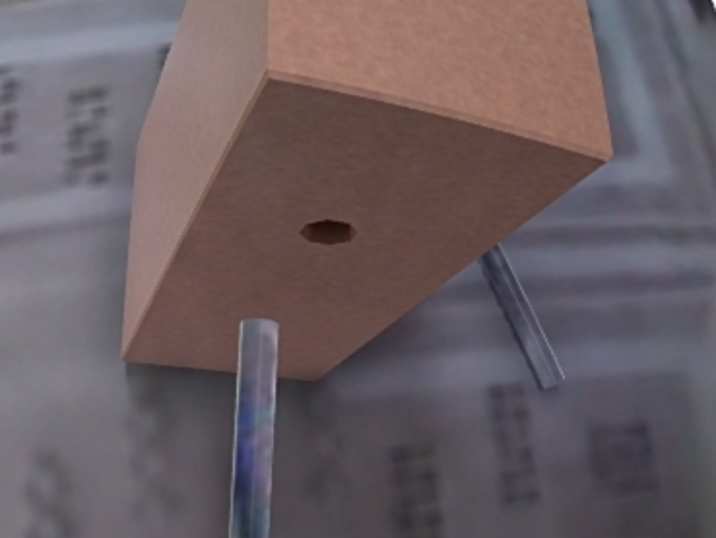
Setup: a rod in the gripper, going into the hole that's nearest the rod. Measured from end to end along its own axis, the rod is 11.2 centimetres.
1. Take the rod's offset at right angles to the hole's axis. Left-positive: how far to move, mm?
-8.5 mm
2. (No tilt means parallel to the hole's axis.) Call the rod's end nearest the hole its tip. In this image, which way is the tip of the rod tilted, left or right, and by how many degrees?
Right, 2 degrees
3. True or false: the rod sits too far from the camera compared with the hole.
True
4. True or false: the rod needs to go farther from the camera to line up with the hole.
False
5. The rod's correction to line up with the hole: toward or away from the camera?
Toward
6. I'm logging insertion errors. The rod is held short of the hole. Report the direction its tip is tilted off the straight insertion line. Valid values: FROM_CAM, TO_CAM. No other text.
TO_CAM
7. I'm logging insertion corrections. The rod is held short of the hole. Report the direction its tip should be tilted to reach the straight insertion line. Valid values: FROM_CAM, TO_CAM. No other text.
FROM_CAM
